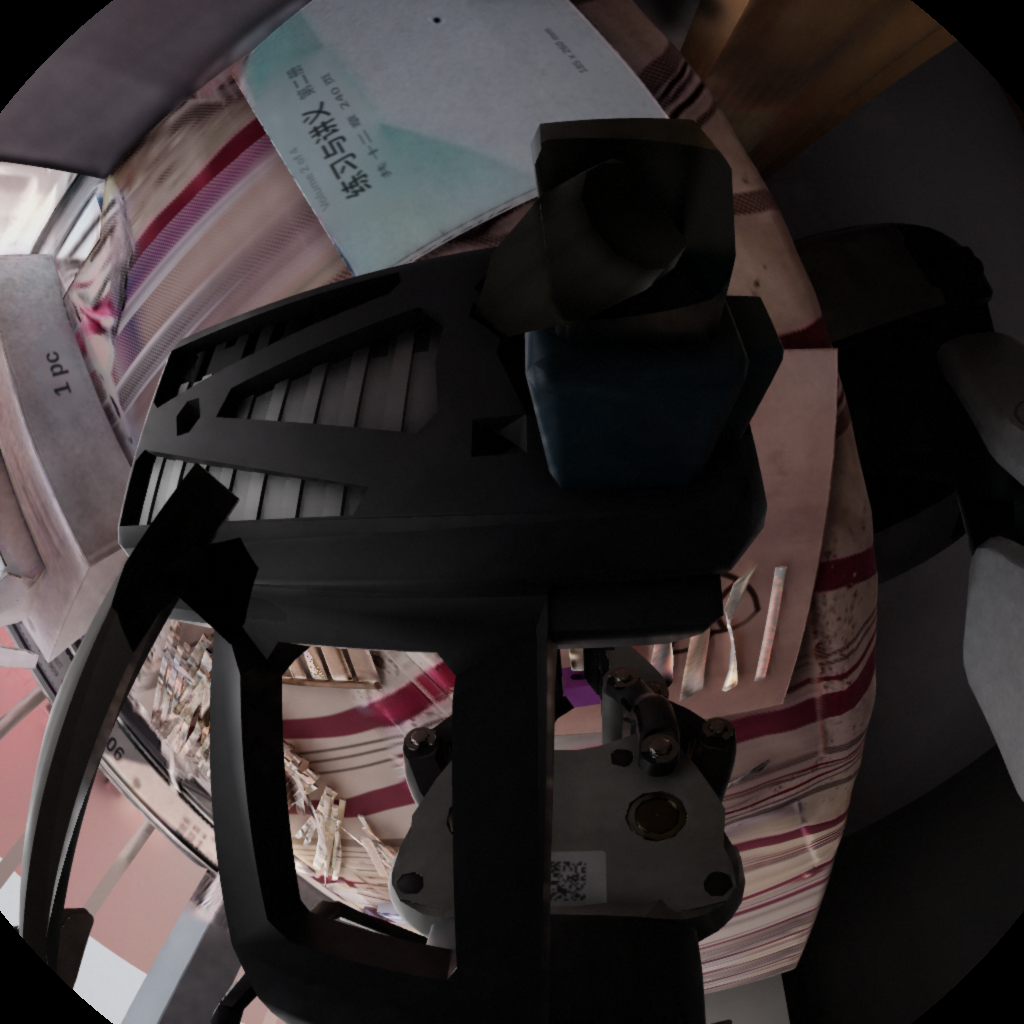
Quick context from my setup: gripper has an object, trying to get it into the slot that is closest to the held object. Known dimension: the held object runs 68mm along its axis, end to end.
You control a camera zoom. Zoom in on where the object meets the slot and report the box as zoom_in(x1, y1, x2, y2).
zoom_in(530, 630, 630, 730)
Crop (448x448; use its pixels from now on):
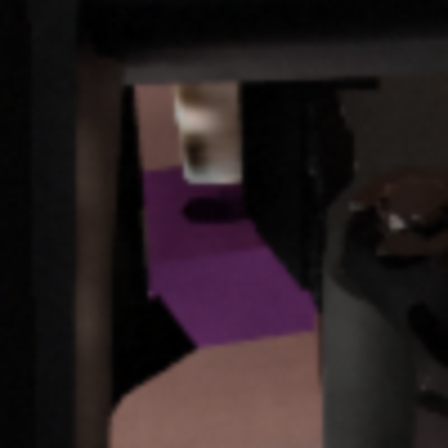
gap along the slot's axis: 2.4 mm
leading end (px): [226, 174]
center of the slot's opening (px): [229, 207]
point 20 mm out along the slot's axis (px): [225, 112]
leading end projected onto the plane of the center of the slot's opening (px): [226, 185]
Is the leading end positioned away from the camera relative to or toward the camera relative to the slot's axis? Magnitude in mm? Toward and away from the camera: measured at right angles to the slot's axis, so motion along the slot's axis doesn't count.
2.7 mm away
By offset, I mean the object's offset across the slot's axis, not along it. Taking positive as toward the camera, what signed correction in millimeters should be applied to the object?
+2.7 mm
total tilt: 0.5 degrees
